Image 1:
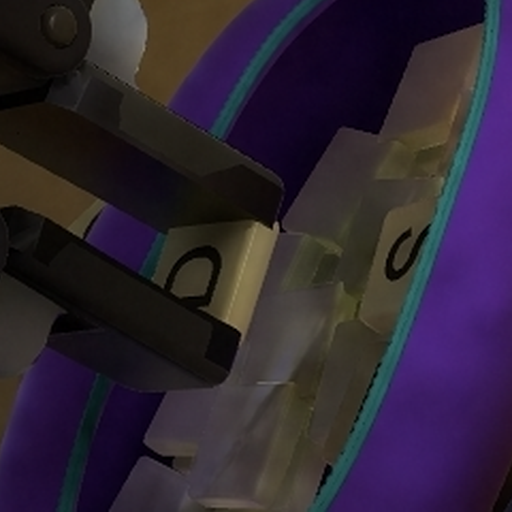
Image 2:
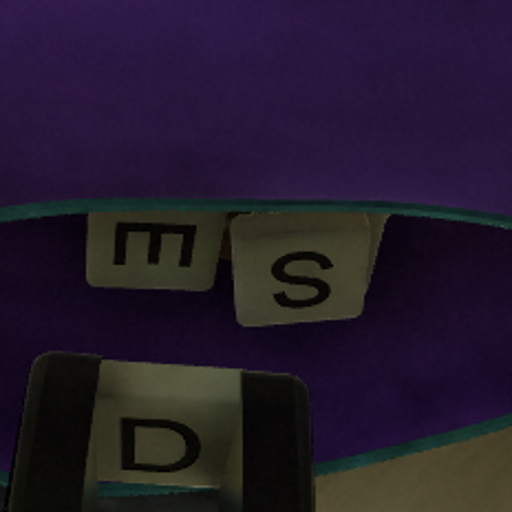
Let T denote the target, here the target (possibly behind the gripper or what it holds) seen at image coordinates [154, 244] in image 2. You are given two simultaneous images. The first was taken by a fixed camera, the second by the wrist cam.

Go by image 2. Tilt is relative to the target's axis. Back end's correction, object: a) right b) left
a
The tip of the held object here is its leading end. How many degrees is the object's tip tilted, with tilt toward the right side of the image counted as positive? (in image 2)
5°
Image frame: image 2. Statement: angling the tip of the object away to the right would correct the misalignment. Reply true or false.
false
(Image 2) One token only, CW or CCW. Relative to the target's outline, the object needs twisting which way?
CW
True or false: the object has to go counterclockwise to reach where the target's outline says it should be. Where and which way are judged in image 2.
False.
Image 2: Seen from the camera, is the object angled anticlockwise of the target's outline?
Yes
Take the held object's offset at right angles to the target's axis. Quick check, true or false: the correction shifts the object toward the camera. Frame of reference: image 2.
False
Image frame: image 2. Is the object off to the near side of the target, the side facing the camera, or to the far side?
near
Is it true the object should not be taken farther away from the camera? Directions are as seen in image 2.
No
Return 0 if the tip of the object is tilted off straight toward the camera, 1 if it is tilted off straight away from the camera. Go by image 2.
0
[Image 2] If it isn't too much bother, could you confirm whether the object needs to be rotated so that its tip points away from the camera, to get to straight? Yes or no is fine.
Yes
